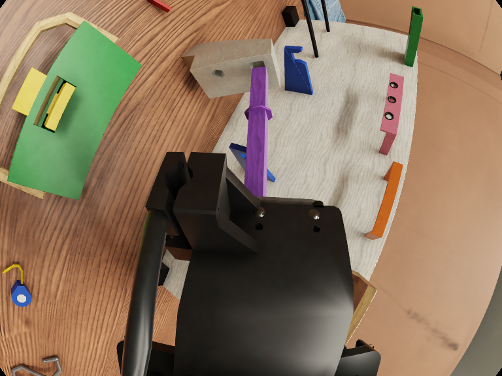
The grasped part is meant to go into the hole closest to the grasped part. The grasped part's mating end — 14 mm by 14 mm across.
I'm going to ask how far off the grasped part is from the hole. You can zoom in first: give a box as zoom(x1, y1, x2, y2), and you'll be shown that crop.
zoom(220, 20, 320, 120)
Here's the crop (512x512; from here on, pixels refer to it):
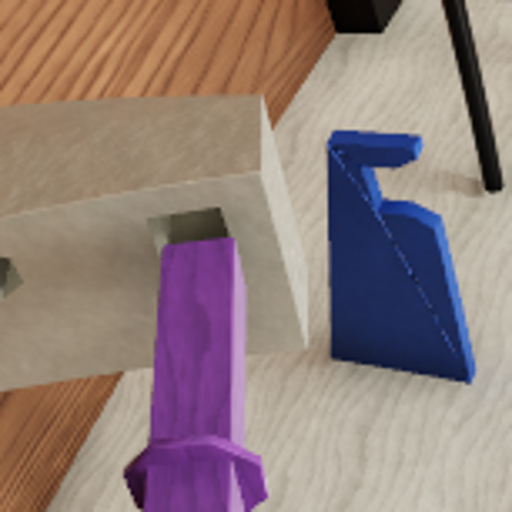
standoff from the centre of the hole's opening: 8 mm
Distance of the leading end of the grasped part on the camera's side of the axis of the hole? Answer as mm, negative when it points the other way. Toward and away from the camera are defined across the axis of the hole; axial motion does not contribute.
0
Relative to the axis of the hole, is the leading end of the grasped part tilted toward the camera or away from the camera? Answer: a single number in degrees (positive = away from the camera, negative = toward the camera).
0
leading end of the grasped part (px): (204, 265)
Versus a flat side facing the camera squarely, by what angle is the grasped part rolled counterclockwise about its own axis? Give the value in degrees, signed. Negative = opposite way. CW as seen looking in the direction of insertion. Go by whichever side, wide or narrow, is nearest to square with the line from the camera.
+12
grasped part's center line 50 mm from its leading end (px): (197, 459)
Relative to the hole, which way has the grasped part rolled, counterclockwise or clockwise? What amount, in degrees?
clockwise, 3 degrees
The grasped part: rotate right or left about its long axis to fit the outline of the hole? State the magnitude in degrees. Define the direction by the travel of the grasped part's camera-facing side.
left, 3 degrees
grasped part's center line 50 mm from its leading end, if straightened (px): (192, 460)
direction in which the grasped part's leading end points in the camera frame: [0.05, -0.96, 0.29]
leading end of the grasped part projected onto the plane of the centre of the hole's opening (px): (206, 239)
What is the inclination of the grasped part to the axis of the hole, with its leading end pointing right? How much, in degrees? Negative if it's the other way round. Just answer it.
-1
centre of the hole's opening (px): (192, 239)
